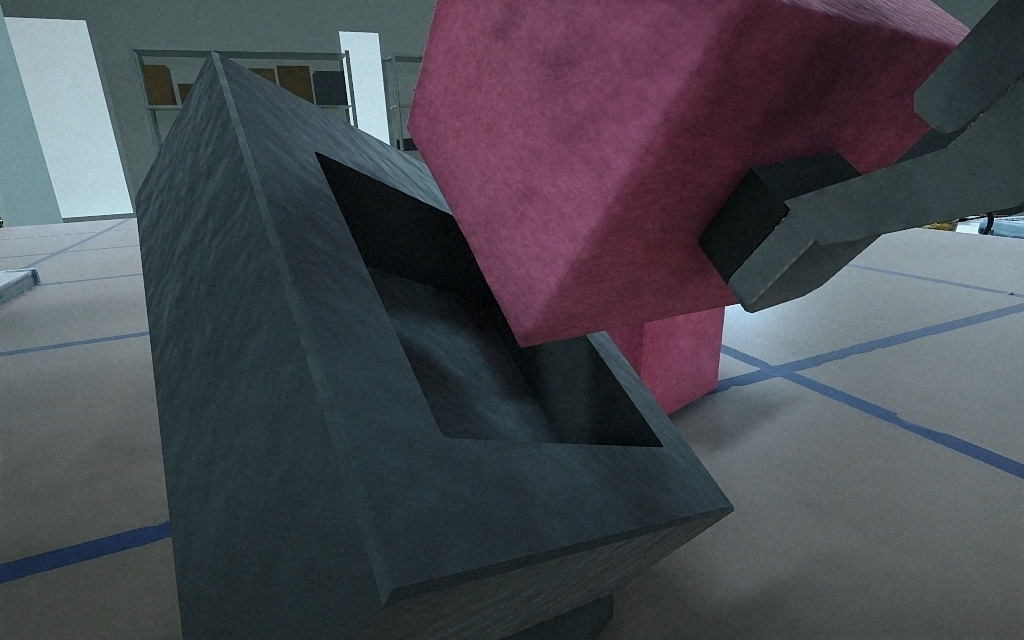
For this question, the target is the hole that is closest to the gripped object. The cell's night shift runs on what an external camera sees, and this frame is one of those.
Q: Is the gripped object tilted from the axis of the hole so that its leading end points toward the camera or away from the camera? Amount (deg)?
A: away, 27°
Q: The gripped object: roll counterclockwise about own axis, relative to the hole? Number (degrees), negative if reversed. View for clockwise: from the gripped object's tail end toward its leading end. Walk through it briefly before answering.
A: Across its leading end, its midline runs from (519, 130) to (646, 326)
Matched to the hole, that would run from (524, 131) to (640, 327)
So it's rolled about 3° counterclockwise
Final answer: +3
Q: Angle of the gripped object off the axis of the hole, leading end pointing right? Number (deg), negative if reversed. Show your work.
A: Leading end at (576, 218)
30 mm back along its center line: (648, 96)
If it were straight, that would be at (680, 105)
The difference has a component of 27.7 px left
At about 5.35 px/mm, that's 27.7 / 5.35 = 5.2 mm
Its tail end leans asin(5.2 / 30) = 10° that way, so its leading end points right
Final answer: +10
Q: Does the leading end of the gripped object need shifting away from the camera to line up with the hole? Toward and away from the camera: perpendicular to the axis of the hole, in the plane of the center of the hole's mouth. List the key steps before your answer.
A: Leading end at (576, 218), hole at (500, 308)
Gap along the axis ≈ 18.6 mm
Pushed straight in, it lands at (520, 277)
Its miss has a component of 35.9 px away from the camera
Scale that way ≈ 1.59 px/mm
Offset = 35.9 / 1.59 = 22.6 mm
Final answer: no
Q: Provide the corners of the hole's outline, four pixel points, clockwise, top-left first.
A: (313, 150), (525, 249), (664, 446), (443, 444)
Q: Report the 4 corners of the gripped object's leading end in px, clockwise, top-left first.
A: (404, 128), (611, 132), (741, 304), (519, 355)
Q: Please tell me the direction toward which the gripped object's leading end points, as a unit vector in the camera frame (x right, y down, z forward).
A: [-0.34, 0.58, 0.74]
